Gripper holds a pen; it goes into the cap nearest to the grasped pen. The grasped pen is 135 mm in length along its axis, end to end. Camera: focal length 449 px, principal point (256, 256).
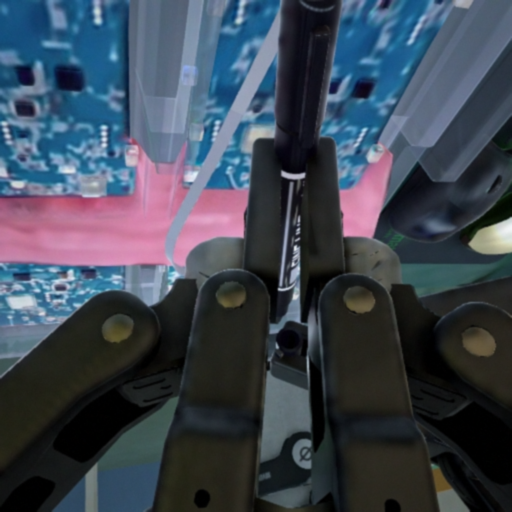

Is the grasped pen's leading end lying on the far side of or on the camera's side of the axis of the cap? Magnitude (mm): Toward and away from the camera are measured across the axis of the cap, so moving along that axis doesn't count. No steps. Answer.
far side, 6.1 mm
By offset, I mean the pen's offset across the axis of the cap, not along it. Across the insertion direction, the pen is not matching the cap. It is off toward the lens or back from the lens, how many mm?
Back from the lens, 6.1 mm.
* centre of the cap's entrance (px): (289, 339)
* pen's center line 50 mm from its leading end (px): (283, 262)
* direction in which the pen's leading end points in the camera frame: [0.00, 0.51, 0.86]
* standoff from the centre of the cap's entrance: 0.2 mm
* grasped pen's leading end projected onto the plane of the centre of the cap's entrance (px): (276, 323)
